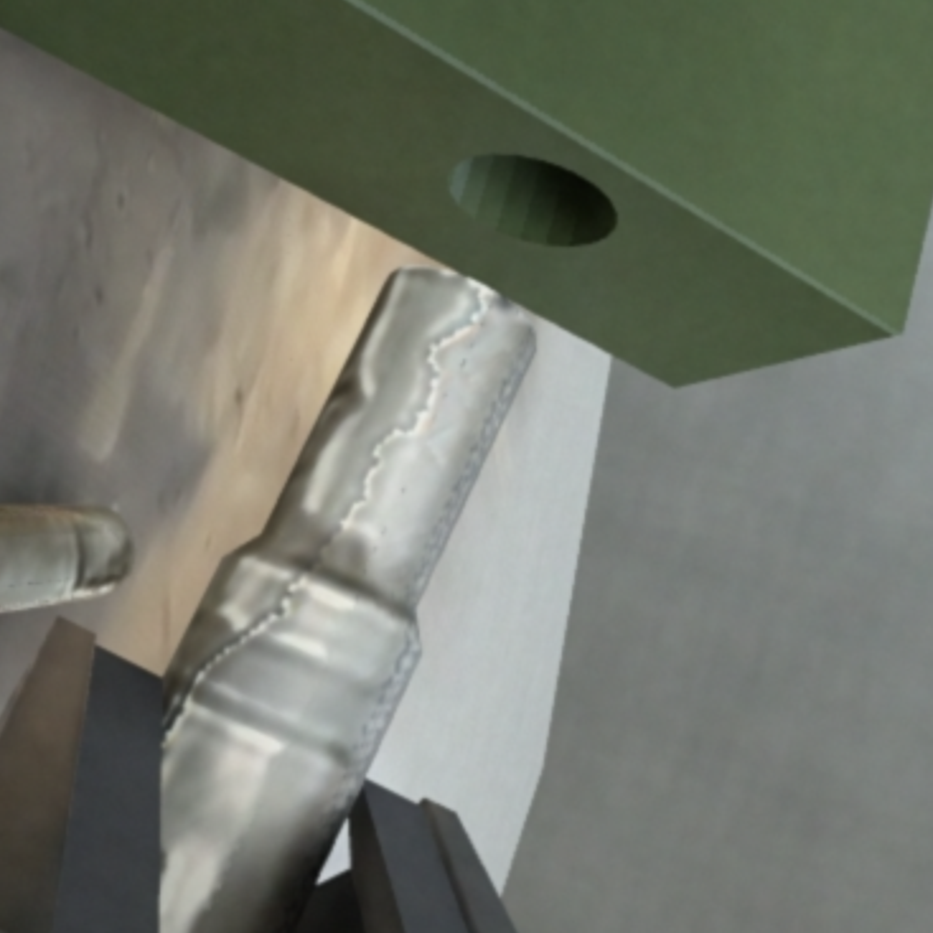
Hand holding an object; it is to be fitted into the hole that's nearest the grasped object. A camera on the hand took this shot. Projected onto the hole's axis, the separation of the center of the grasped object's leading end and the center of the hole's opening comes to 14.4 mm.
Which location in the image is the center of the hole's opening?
[531, 202]

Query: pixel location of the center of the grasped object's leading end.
[463, 309]

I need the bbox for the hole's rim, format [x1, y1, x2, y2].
[448, 154, 616, 246]

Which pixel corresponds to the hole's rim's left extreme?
[447, 177]

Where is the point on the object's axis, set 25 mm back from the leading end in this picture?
[366, 513]

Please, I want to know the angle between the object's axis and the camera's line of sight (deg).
69

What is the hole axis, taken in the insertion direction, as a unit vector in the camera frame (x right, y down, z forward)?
[0.28, -0.94, 0.20]

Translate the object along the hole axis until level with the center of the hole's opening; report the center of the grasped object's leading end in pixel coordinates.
[499, 191]

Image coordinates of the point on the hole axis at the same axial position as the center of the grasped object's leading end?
[497, 320]

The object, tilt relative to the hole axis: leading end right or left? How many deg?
8° right

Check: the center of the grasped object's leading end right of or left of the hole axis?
left

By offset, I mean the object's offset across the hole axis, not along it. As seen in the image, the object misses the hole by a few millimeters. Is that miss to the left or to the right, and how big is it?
To the left, 4 mm
